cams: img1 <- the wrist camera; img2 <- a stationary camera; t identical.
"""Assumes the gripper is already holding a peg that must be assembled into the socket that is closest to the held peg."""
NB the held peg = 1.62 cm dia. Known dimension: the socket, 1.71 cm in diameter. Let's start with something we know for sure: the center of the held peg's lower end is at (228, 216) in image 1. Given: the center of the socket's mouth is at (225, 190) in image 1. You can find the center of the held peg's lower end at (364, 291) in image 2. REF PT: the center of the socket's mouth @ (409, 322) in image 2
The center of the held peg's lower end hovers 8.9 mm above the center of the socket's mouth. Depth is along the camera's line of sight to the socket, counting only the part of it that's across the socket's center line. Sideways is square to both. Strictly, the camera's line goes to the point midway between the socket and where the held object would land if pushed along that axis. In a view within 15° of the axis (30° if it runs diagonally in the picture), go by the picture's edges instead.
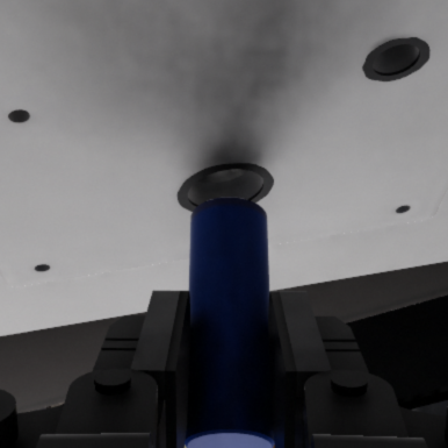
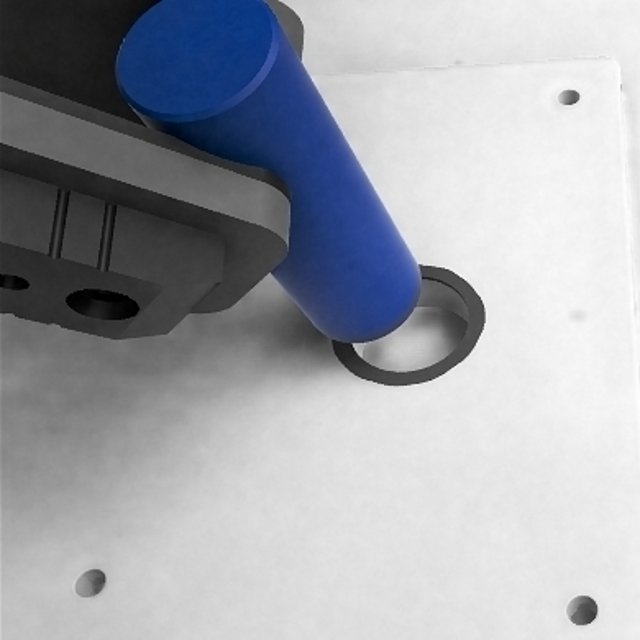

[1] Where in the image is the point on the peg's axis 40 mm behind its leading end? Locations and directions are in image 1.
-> (229, 398)

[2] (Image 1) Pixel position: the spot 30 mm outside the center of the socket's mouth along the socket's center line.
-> (252, 315)

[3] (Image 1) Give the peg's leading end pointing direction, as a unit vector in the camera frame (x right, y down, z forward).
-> [0.01, -0.84, 0.54]

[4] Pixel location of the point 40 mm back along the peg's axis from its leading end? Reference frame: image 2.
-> (236, 107)

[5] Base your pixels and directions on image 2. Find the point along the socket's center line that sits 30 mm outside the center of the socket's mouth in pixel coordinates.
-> (357, 172)

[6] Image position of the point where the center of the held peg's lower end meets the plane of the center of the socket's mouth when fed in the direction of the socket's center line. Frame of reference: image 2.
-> (379, 330)

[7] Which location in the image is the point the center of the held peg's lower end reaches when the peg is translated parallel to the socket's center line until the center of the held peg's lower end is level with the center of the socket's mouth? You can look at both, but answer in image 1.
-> (221, 181)

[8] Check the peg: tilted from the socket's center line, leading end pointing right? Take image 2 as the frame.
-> yes

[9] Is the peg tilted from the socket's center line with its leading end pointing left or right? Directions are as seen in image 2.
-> right

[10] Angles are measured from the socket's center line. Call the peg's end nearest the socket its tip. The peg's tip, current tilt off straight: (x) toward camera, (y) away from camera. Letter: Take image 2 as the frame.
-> y

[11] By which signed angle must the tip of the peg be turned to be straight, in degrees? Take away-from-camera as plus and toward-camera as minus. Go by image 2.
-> -8°
